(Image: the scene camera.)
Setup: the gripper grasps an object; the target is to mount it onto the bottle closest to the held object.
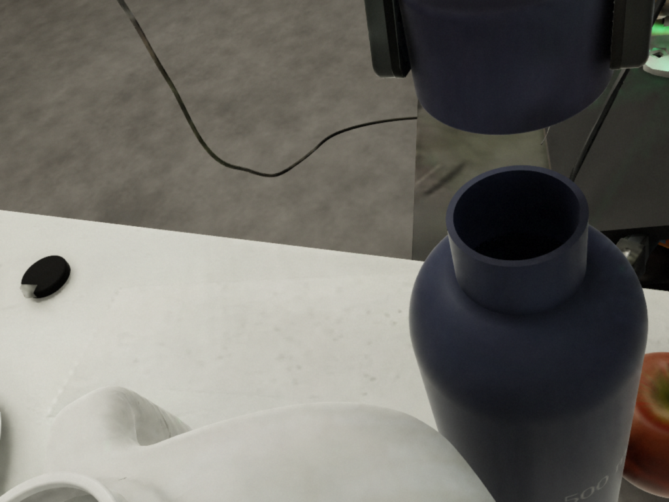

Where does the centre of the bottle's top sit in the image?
(515, 212)
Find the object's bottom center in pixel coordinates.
(510, 73)
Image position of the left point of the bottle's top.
(444, 218)
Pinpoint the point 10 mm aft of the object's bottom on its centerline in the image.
(508, 34)
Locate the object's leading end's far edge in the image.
(506, 21)
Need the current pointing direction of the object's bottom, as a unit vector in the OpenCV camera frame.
[0.25, 0.63, 0.73]
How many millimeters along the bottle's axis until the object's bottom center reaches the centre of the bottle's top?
40.9 mm
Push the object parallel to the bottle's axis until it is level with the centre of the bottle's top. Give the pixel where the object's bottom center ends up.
(518, 201)
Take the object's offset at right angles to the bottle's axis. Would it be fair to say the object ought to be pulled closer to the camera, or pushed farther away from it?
pulled
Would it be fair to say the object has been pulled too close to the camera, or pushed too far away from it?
pushed
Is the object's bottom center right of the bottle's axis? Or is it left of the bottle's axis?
Right
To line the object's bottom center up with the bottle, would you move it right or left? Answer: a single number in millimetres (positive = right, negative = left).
-1.1
